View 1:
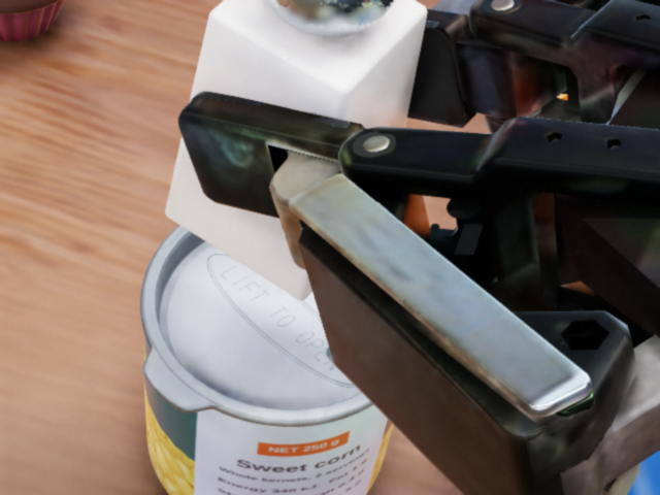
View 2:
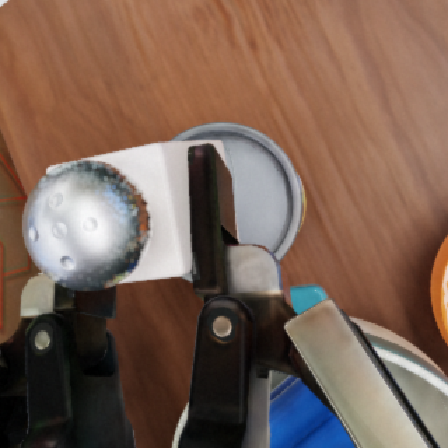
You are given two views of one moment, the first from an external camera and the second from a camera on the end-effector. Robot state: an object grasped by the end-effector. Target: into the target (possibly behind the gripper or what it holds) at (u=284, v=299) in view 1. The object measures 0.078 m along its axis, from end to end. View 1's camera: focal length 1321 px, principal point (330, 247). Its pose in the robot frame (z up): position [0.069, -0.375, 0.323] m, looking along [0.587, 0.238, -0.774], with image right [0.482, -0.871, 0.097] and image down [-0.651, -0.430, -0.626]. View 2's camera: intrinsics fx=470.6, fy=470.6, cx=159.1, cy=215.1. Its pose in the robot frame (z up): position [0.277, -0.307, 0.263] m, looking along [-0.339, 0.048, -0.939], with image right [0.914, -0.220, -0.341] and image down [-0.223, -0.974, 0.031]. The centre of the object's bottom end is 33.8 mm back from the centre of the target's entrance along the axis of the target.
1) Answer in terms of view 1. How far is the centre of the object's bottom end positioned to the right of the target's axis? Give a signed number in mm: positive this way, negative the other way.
-3.3
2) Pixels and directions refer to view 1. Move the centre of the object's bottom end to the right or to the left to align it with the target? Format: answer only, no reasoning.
Right
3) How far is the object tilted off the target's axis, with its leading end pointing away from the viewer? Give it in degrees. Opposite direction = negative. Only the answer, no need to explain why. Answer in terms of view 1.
1
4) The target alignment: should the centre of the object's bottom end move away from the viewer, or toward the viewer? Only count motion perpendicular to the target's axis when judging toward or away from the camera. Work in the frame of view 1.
Away
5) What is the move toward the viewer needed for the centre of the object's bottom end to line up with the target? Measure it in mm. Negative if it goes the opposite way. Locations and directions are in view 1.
-2.2
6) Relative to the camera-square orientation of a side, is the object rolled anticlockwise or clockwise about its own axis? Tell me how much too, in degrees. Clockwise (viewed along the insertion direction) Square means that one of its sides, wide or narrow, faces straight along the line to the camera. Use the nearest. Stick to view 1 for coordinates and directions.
Clockwise, 25 degrees
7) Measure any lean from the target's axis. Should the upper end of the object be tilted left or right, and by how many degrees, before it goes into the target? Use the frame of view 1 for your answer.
Left, 4 degrees
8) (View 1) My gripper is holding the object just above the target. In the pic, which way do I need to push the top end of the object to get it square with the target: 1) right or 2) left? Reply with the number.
2
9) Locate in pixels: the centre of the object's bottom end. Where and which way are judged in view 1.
(279, 209)
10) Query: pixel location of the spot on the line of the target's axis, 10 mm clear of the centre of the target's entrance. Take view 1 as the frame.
(288, 272)
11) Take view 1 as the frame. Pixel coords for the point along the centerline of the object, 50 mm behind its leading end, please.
(315, 35)
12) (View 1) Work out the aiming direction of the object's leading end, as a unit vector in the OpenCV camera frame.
[-0.16, 0.60, 0.78]
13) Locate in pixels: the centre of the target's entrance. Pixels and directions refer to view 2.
(215, 205)
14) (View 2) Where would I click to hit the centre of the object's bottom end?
(180, 202)
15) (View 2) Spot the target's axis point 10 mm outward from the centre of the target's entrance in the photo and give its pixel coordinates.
(209, 205)
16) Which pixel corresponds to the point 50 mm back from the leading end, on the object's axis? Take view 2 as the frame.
(121, 216)
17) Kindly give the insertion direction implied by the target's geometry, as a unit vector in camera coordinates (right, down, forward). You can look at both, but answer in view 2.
[0.34, -0.03, 0.94]
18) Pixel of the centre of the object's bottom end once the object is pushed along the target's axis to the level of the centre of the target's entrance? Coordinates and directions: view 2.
(206, 202)
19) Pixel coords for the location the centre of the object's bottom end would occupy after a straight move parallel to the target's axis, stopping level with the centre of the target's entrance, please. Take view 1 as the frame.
(269, 305)
